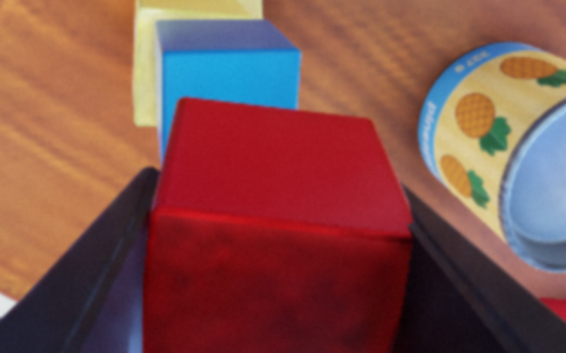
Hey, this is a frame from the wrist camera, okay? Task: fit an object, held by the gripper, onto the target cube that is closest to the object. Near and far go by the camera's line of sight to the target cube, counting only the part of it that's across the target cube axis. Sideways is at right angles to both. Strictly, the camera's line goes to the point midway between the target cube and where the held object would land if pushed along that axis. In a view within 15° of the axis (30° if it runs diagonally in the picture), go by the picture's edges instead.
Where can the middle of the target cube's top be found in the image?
[231, 117]

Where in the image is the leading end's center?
[261, 188]

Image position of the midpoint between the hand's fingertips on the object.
[258, 187]

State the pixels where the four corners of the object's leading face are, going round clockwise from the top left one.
[177, 91], [376, 117], [336, 270], [160, 250]

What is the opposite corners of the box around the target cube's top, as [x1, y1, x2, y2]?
[161, 48, 302, 183]

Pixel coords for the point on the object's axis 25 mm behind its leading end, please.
[268, 302]

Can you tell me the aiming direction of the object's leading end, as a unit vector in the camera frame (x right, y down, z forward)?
[0.00, -0.42, 0.91]

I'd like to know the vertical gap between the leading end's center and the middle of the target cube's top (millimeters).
33.6 mm

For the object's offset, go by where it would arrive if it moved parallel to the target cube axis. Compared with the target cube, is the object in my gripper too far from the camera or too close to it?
It's too close to the camera.

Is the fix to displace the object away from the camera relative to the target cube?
Yes

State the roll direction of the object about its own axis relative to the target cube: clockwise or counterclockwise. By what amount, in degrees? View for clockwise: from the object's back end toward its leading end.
clockwise, 6°

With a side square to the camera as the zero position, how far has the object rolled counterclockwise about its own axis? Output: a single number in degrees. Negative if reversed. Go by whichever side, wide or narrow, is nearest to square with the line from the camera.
-12

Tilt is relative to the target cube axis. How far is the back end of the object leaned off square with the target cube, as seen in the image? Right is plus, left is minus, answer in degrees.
-12°

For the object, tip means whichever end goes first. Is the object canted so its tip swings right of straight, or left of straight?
Right

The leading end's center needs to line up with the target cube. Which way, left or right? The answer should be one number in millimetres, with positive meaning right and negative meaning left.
0.5

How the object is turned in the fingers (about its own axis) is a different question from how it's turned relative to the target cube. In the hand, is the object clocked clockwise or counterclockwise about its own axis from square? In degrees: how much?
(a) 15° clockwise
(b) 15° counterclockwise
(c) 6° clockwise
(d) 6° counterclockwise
c
